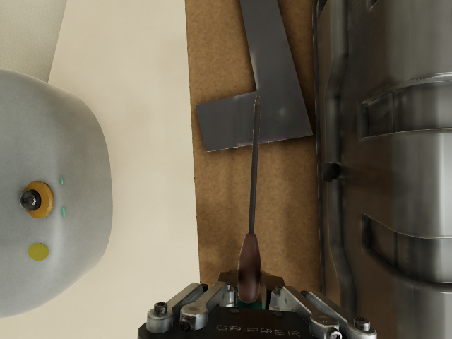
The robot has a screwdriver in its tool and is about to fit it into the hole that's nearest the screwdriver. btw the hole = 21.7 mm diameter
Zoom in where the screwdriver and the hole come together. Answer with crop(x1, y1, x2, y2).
crop(190, 219, 310, 339)
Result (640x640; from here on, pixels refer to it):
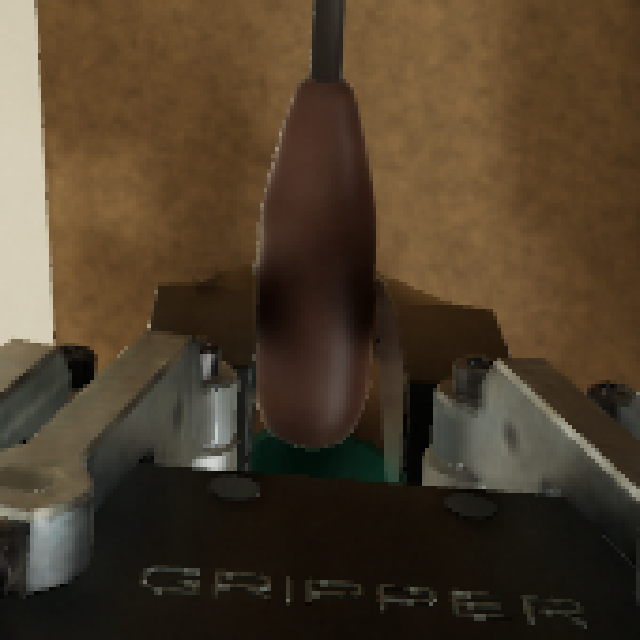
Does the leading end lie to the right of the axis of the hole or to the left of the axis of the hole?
Left
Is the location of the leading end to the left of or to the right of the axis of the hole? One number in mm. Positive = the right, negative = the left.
-3
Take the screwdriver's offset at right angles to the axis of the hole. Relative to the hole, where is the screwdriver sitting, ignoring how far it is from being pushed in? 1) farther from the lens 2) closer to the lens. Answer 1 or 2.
1
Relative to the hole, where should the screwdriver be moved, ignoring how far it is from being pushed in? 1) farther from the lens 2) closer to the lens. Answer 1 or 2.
2
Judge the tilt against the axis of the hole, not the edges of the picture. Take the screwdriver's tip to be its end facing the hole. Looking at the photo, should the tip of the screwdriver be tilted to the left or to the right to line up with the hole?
To the left.
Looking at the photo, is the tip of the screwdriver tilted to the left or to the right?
To the right.
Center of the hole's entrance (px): (323, 474)
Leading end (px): (307, 431)
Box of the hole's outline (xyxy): [246, 431, 402, 521]
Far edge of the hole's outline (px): (329, 434)
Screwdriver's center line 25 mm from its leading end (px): (316, 262)
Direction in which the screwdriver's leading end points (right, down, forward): [-0.05, 1.00, 0.05]
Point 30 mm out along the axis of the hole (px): (352, 267)
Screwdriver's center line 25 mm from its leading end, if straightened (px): (330, 265)
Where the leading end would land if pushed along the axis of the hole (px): (306, 443)
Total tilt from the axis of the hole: 5°
